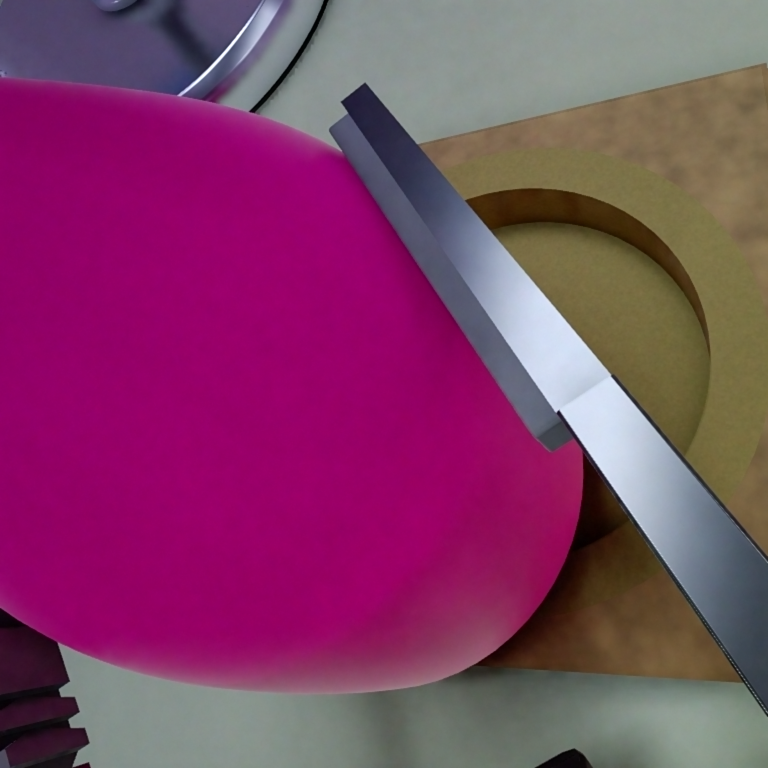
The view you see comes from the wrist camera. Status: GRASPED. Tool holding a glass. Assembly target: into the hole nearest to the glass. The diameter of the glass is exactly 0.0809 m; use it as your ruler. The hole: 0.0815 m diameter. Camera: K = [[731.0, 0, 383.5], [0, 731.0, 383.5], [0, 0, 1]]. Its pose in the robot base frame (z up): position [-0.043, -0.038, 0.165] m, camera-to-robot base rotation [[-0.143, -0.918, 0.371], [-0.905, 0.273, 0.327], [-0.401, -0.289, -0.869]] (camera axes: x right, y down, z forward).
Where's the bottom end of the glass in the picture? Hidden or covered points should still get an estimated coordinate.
[380, 473]

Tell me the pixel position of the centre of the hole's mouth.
[496, 363]

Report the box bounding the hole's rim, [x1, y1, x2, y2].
[322, 188, 708, 564]

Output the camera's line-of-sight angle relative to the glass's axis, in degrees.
27 deg

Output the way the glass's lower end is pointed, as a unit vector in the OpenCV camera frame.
[0.41, 0.31, 0.86]

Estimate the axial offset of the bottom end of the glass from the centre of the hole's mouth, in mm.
6.1 mm

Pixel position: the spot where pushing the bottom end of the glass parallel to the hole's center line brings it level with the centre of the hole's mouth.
[392, 479]

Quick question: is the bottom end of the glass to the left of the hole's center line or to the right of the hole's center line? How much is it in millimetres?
left, 23.5 mm

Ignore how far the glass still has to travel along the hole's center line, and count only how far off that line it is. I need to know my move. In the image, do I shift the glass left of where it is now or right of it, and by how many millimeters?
Right of it, 23.5 mm

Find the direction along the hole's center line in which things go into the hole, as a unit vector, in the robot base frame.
[0.00, 0.00, -1.00]

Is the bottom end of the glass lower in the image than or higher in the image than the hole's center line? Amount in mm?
lower, 22.5 mm

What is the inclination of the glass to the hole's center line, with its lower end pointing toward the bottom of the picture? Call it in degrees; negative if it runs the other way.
1

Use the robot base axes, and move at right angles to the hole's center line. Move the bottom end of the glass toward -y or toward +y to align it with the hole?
-y

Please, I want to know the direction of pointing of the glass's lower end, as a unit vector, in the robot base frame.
[-0.03, 0.00, -1.00]

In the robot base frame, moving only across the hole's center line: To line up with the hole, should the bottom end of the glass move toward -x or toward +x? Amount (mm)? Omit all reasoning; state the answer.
+x, 18.5 mm

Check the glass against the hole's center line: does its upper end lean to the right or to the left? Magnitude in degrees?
0 deg

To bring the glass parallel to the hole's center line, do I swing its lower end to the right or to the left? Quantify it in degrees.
0 deg

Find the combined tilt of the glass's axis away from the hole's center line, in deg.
2 deg
